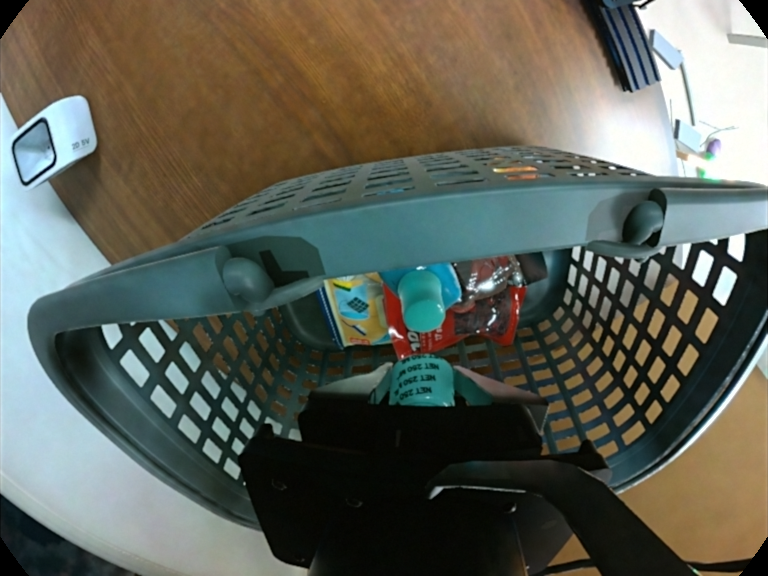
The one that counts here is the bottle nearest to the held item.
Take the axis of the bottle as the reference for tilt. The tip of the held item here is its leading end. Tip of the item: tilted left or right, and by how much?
Right by 5°
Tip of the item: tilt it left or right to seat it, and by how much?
Left by 5°
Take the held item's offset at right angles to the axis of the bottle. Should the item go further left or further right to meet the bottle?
right
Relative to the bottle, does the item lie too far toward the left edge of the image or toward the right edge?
It lies too far toward the left edge.
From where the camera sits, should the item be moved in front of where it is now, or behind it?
in front
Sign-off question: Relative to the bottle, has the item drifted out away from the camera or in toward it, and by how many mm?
Out away from the camera, 15.9 mm
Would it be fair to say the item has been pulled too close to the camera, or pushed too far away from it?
pushed
